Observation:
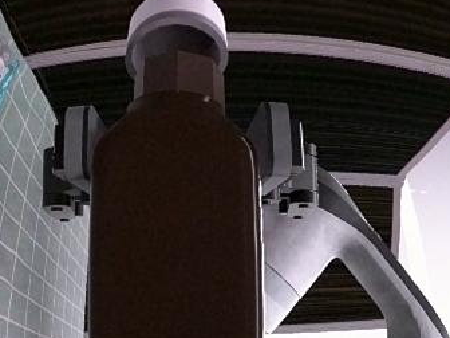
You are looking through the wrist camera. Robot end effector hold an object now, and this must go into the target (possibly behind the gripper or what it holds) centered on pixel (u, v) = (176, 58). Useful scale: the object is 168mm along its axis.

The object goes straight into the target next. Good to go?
No. Tilt the object's back end 14 deg closer to the camera, pivoting on its leading end. Then guide it straight in.
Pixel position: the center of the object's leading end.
(179, 75)
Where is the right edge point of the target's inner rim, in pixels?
(221, 58)
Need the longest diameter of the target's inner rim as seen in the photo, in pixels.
89
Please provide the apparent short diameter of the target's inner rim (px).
63
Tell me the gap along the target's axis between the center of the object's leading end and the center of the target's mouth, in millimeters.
8.8
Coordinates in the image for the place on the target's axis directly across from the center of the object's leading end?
(176, 74)
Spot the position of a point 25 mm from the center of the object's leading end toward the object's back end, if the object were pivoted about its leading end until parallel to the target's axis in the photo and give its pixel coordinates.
(180, 128)
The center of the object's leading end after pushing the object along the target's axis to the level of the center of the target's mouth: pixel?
(178, 59)
